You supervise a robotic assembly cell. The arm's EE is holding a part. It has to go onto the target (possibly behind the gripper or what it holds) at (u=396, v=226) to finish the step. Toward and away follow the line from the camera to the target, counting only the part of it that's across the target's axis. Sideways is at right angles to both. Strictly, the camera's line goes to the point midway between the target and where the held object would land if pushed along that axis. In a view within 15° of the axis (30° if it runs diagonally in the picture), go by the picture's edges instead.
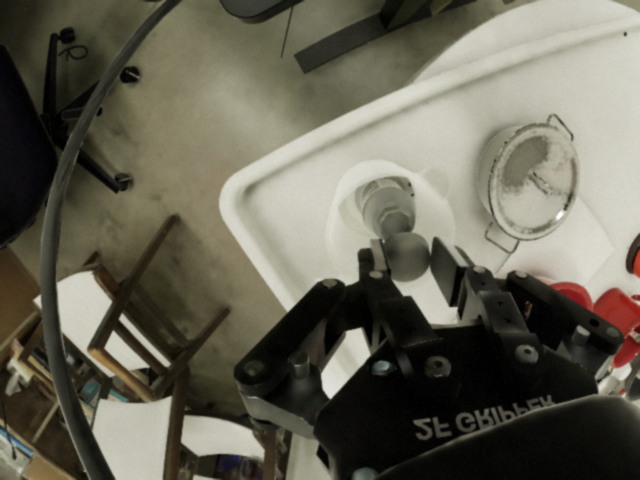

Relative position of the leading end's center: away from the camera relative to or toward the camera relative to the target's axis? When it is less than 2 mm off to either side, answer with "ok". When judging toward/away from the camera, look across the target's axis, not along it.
Away
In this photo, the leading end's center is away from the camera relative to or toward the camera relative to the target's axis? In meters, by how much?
Away, 0.0046 m
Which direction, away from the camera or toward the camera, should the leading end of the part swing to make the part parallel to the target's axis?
Away
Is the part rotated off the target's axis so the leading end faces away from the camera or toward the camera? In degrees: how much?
Toward, 7°
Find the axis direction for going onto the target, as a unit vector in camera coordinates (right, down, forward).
[0.03, -0.42, 0.91]
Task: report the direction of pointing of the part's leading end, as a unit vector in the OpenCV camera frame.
[0.04, -0.54, 0.84]
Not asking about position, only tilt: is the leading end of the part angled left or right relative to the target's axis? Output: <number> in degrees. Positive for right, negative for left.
4
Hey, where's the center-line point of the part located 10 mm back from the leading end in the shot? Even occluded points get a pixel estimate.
[407, 265]
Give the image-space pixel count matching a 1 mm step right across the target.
1.5
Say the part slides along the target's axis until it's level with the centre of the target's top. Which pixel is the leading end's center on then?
[394, 234]
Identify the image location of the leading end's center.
[404, 254]
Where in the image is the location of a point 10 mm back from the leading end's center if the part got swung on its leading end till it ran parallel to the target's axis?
[407, 263]
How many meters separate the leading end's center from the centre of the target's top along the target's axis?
0.0291 m
